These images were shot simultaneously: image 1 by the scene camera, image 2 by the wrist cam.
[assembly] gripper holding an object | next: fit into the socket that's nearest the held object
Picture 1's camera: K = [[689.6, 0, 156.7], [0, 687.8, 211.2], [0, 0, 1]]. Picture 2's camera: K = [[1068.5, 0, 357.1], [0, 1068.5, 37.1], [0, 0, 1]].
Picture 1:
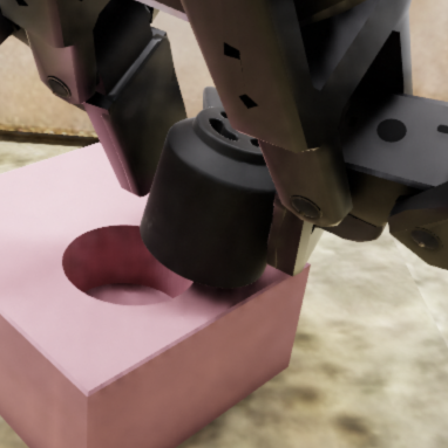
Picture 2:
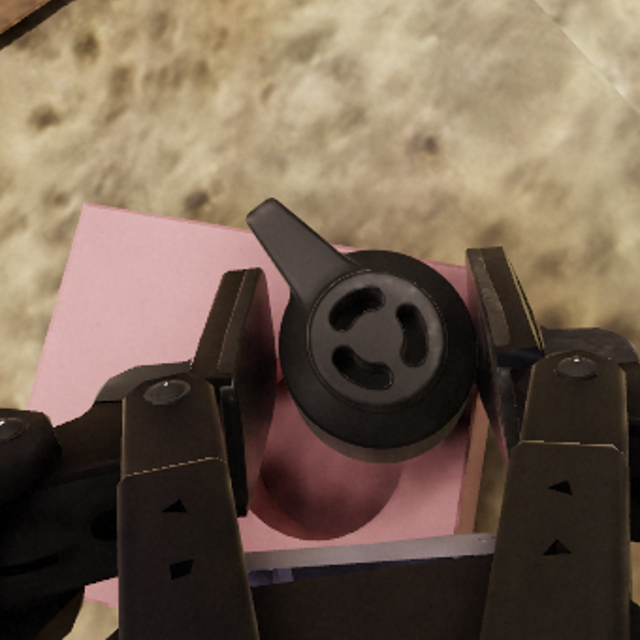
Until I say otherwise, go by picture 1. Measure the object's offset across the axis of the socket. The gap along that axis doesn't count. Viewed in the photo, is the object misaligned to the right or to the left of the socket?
Right
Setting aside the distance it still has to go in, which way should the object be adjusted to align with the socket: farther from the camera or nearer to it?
Nearer
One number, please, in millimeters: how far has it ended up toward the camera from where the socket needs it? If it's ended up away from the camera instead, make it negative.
-2.8 mm
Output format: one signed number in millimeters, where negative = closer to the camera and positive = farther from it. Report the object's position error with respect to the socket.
2.8
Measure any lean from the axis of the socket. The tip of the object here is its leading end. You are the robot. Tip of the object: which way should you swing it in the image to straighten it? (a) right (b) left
a
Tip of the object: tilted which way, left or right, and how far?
11° to the left
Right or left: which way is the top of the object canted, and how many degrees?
Right, 11 degrees
